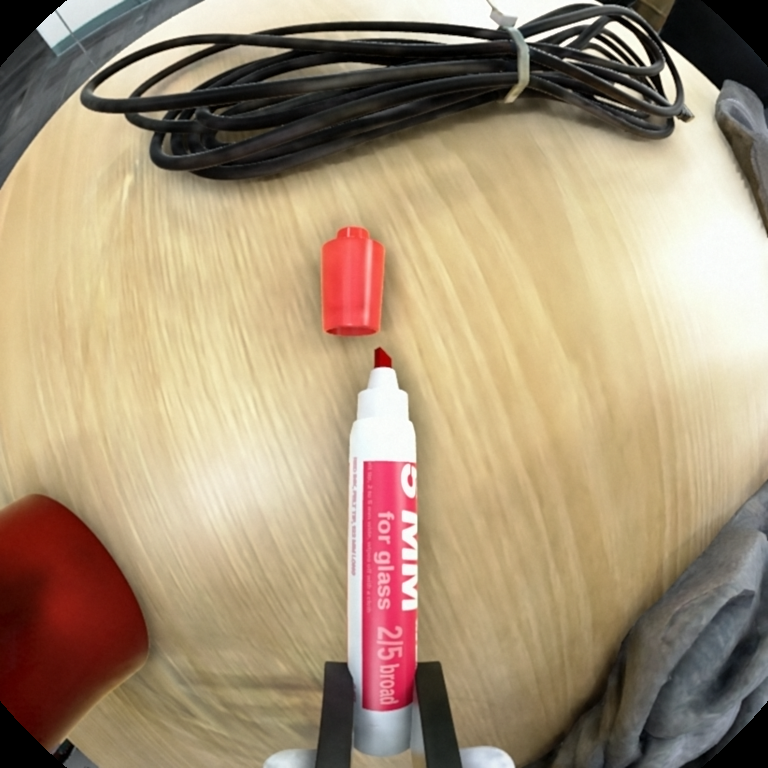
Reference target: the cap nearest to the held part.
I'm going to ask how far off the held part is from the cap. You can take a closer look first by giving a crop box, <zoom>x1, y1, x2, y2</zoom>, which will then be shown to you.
<zoom>260, 320, 460, 520</zoom>
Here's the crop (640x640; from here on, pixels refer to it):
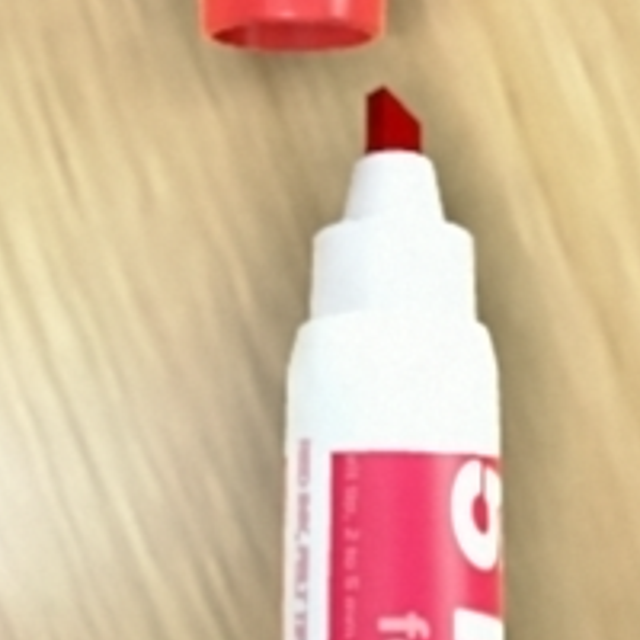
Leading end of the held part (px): (386,93)
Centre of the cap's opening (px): (291,36)
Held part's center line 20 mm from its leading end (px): (384,324)
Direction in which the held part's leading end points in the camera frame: [0.00, -0.95, 0.32]
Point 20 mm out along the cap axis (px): (290,279)
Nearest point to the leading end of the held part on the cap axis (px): (290,87)
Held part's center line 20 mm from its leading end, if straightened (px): (386,328)
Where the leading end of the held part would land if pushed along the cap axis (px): (386,43)
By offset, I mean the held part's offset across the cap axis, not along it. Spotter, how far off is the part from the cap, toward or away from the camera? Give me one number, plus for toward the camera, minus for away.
-3.3 mm
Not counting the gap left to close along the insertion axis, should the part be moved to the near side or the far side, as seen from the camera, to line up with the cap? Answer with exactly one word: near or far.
near
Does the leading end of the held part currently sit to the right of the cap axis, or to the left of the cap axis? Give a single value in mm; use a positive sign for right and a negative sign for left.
8.0
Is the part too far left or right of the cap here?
right
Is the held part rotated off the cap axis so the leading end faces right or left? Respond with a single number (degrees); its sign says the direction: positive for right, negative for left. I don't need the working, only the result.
1
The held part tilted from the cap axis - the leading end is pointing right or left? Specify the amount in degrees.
1° right
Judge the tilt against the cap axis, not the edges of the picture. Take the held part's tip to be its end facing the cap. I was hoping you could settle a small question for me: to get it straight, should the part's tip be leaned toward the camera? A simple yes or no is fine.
Yes
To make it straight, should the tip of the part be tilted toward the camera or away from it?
The tip should be tilted 16° toward the camera.
